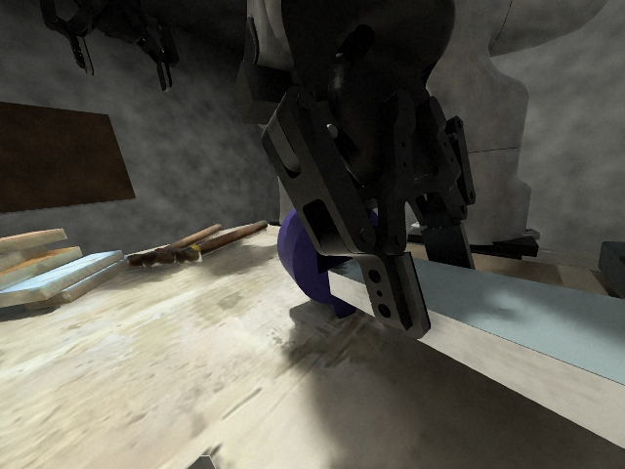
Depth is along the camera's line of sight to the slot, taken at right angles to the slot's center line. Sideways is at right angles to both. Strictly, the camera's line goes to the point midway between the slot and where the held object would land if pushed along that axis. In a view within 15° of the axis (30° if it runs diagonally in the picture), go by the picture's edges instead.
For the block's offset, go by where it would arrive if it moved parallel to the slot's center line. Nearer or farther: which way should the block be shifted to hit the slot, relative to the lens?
Farther

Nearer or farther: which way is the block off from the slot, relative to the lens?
Nearer

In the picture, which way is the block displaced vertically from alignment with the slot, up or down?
Down

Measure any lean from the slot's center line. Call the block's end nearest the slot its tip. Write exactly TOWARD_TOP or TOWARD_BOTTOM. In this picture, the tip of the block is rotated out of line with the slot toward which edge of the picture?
TOWARD_BOTTOM

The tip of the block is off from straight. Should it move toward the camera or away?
away
